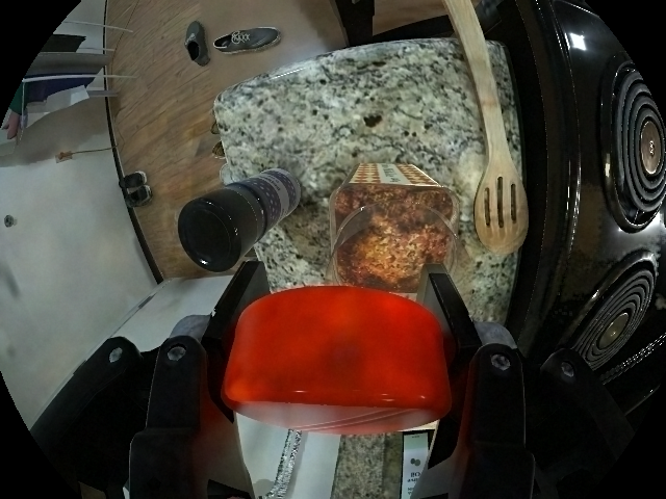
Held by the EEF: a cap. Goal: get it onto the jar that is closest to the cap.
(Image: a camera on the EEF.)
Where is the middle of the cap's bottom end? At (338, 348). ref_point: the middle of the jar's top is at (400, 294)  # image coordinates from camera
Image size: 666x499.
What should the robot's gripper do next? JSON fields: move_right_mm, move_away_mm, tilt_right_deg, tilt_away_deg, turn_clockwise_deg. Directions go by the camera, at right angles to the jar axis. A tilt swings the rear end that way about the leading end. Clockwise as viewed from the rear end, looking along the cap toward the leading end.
{"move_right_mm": 18.2, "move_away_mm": -5.7, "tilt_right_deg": -4, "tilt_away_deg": -15, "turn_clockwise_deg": 0}
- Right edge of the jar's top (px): (473, 293)
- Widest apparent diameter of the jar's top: 152 px
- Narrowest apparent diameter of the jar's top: 125 px
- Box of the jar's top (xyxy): [323, 220, 474, 346]
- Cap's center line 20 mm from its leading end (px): (334, 417)
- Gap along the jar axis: 1.88 cm
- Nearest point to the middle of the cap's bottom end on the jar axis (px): (405, 336)
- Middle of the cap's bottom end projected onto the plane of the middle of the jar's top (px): (345, 307)
